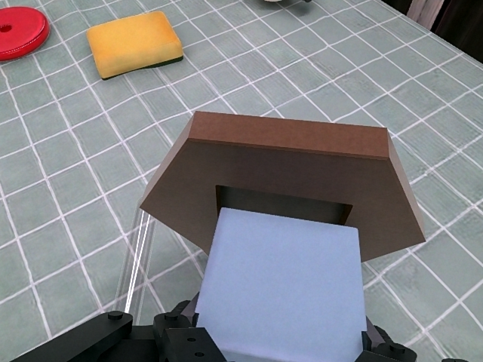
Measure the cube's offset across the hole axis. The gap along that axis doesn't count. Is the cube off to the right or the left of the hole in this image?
The right
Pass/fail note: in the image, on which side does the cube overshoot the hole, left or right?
Right
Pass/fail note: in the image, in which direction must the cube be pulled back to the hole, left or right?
Left
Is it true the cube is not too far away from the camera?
No
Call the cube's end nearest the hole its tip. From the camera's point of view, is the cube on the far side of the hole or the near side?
The far side
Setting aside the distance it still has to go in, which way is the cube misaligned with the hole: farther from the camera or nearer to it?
Farther
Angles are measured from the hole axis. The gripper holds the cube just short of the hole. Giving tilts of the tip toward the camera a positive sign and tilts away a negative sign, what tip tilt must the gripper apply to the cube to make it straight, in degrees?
+14°
